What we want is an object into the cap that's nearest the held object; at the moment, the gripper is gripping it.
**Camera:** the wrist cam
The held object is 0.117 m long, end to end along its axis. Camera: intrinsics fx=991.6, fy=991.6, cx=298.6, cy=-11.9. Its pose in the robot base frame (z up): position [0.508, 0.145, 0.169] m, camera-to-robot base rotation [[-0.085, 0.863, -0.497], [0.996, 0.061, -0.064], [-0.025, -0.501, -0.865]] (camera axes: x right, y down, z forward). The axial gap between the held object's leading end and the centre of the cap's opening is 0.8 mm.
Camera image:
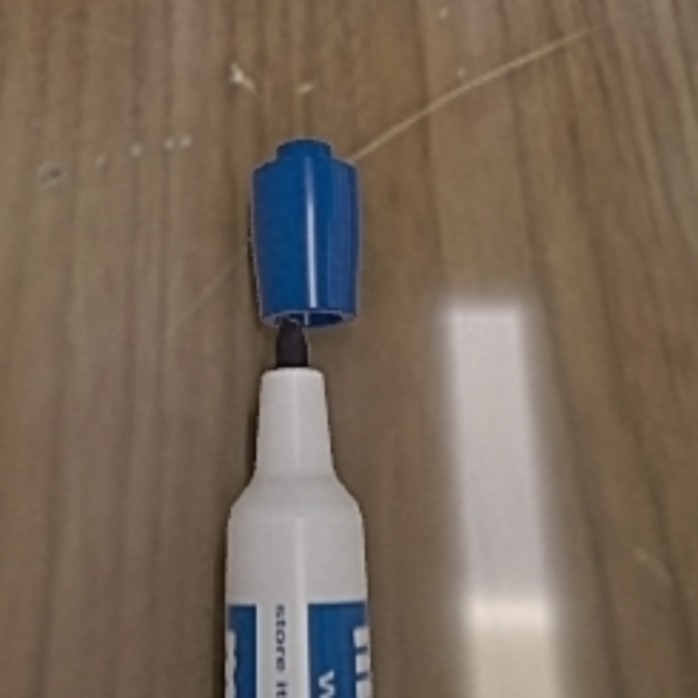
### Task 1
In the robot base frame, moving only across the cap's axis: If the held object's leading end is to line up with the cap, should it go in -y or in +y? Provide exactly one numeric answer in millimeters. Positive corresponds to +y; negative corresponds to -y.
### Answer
3.0
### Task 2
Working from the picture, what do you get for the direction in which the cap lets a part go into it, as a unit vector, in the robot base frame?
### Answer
[-0.99, -0.11, 0.00]
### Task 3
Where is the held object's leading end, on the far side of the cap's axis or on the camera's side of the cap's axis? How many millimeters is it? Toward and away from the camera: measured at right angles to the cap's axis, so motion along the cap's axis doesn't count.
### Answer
camera's side, 9.3 mm
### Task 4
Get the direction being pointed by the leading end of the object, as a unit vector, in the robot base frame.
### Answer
[-0.99, -0.11, 0.00]
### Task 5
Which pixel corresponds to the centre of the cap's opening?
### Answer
[308, 319]
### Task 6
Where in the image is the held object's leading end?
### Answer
[287, 312]
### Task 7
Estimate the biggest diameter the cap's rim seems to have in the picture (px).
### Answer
68 px
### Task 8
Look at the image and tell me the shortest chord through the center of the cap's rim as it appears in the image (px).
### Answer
14 px
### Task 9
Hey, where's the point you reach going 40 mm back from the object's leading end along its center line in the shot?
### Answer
[293, 634]
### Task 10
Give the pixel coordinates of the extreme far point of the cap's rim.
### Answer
[308, 327]
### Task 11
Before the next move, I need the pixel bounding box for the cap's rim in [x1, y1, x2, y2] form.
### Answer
[275, 312, 342, 327]
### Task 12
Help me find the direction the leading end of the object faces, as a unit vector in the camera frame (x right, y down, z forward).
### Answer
[-0.02, -0.87, 0.50]
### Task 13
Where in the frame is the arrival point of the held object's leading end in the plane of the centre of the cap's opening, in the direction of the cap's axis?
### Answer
[287, 307]
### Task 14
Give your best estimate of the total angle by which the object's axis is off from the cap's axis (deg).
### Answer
0 degrees
